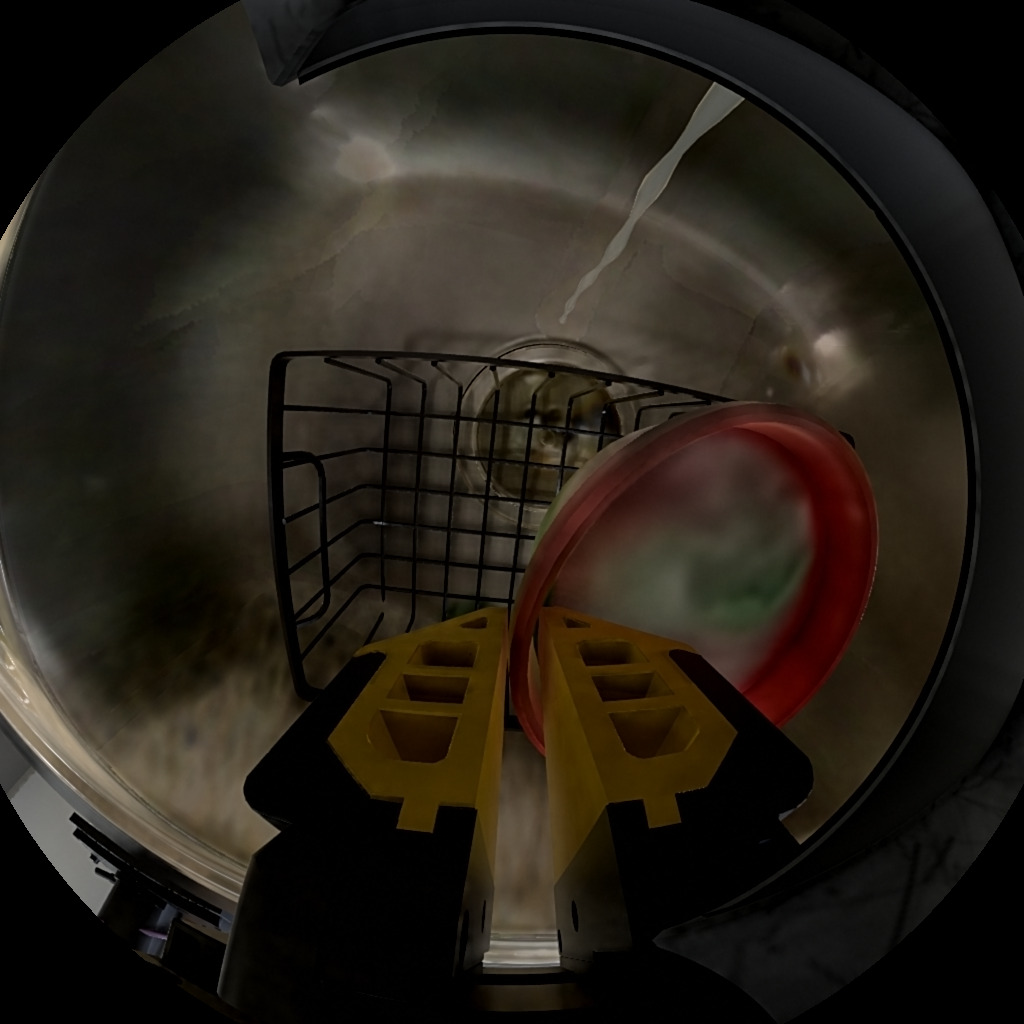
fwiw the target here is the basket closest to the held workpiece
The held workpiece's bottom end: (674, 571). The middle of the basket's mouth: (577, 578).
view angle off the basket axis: 27°
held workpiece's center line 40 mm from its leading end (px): (737, 636)
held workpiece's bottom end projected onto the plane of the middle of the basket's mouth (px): (640, 537)
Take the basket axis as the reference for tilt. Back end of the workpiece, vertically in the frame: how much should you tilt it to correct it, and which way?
2°, up
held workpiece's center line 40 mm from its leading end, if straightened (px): (731, 634)
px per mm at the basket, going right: 2.3
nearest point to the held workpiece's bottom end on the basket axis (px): (595, 622)
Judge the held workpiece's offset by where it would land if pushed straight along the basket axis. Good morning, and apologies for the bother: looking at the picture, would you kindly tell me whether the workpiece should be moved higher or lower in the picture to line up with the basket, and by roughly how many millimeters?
Lower, by 18 mm
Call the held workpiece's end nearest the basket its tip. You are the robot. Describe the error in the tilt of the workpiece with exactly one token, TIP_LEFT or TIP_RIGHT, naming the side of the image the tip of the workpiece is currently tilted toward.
TIP_LEFT
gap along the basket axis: 36 mm
